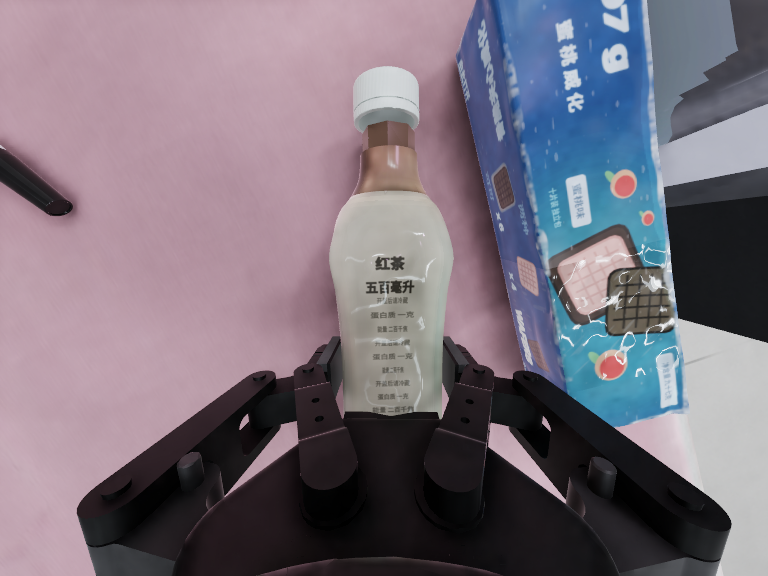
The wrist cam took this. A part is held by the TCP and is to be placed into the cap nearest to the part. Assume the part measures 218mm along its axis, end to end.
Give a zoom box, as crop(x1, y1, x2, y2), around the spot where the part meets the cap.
crop(290, 90, 500, 300)
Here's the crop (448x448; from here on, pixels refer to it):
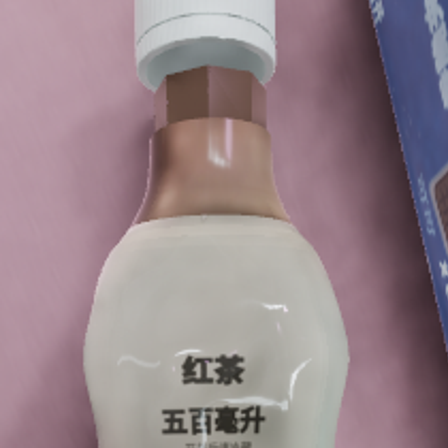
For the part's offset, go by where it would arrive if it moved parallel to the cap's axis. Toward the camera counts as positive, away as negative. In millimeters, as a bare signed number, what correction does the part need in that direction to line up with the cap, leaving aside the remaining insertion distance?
2.1
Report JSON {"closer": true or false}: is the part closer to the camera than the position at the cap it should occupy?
{"closer": false}
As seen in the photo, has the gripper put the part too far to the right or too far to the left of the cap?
It has put it too far to the right.
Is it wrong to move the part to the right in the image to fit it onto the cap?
Yes
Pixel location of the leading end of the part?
(209, 92)
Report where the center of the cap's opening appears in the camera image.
(205, 73)
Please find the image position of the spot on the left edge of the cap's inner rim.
(145, 75)
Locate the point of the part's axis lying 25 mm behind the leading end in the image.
(211, 206)
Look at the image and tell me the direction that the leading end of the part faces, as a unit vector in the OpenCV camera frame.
[-0.01, -0.99, -0.16]
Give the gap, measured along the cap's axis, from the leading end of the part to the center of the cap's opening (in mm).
3.0
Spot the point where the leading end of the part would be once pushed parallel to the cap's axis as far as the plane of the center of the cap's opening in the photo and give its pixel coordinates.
(209, 77)
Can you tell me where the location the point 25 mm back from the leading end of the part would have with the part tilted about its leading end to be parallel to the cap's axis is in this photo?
(211, 207)
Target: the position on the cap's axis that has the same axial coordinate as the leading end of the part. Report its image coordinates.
(205, 88)
